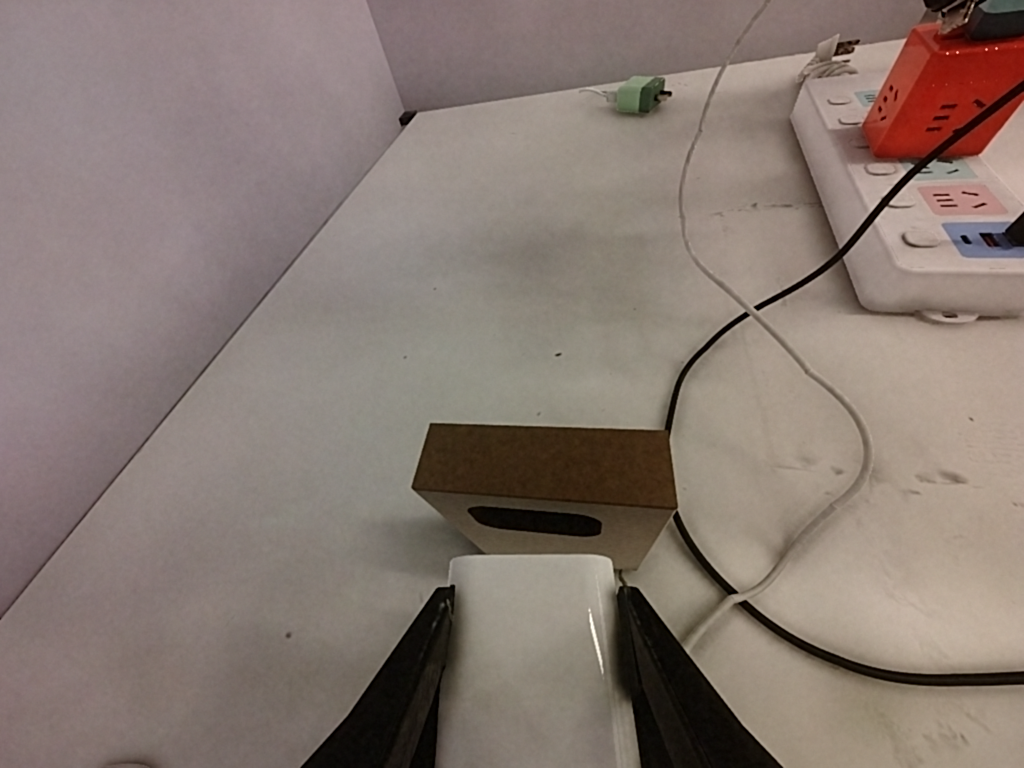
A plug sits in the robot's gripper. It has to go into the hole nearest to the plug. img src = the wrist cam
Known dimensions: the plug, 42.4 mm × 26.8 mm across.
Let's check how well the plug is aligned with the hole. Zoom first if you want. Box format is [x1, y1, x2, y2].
[410, 308, 870, 768]
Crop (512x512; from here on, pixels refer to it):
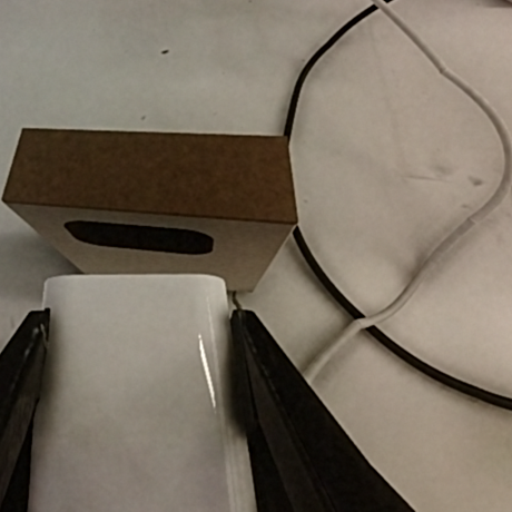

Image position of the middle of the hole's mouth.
x=138, y=238

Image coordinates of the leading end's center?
x=134, y=287

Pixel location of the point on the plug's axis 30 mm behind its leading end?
x=137, y=450

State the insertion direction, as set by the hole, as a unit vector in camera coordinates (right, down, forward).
[0.13, -0.82, 0.56]

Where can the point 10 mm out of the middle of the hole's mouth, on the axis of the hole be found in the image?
x=135, y=275

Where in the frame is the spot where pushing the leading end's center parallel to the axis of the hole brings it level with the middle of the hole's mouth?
x=140, y=225

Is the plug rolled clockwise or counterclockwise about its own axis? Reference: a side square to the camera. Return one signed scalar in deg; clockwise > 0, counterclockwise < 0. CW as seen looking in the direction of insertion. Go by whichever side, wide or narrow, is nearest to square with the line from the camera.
-3

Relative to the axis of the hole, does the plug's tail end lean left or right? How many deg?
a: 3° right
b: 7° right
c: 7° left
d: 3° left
b

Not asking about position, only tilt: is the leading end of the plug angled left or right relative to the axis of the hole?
Left

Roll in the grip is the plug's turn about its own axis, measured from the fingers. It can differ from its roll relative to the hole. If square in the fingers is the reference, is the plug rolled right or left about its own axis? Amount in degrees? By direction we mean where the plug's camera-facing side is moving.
Left, 4°

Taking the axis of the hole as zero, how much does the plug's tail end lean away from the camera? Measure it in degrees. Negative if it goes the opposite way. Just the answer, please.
-3

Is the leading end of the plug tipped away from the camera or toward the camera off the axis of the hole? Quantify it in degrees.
Away, 3°

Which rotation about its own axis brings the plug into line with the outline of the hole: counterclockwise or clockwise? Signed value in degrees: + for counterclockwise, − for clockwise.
4

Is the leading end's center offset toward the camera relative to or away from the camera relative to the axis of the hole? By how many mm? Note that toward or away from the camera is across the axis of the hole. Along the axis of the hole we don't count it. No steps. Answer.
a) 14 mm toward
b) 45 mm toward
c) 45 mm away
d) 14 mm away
a

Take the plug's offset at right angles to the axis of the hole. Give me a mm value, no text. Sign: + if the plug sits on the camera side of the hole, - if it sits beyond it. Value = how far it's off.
14
